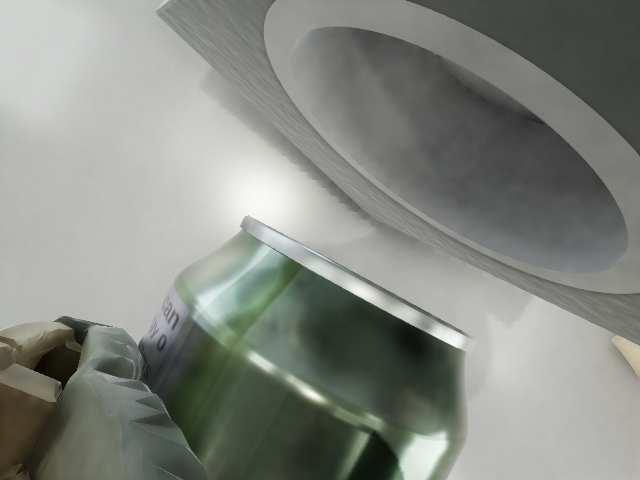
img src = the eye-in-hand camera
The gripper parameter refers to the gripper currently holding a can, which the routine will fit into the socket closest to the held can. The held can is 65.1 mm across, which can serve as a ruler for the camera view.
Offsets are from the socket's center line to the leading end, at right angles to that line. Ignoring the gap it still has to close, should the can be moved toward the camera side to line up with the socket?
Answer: Yes
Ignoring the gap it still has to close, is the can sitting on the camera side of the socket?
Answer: No
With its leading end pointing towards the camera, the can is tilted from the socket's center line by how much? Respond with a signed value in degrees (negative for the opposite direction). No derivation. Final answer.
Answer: +1
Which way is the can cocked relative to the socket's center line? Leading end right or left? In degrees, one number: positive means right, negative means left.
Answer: -8
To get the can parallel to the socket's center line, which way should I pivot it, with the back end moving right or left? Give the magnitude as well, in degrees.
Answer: Left, 8 degrees
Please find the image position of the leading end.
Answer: (357, 273)
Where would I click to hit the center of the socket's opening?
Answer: (431, 169)
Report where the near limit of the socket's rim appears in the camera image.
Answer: (492, 84)
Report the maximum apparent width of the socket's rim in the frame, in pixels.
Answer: 390 px
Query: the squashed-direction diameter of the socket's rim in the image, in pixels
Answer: 146 px
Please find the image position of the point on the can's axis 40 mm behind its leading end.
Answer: (267, 441)
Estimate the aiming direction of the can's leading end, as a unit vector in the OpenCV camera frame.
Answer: [0.48, -0.88, 0.03]
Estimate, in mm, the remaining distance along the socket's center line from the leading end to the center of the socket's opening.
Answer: 25.9 mm
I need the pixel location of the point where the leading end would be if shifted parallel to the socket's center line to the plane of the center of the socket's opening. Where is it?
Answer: (428, 177)
